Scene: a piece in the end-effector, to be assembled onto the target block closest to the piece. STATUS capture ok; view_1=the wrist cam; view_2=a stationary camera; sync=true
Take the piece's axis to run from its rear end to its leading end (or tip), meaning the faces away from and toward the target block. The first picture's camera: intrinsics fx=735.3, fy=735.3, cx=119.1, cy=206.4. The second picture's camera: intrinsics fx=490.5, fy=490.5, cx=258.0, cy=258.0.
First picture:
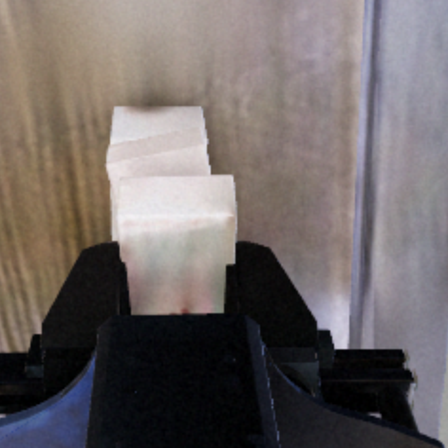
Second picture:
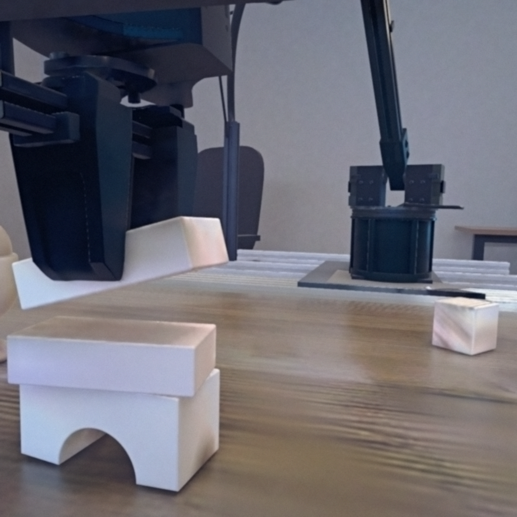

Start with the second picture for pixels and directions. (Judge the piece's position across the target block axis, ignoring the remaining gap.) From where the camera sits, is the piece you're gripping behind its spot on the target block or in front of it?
In front
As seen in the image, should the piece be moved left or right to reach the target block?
Left
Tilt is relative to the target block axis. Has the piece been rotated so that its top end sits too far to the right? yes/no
no
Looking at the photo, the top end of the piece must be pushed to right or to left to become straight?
right
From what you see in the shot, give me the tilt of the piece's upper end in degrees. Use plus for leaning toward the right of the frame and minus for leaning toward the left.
-12°
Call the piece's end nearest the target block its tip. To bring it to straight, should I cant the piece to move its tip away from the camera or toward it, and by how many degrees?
Tip away from the camera, 10°
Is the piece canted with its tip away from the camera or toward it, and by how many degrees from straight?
Tip toward the camera, 10°
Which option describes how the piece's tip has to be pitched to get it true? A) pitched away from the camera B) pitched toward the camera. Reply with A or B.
A
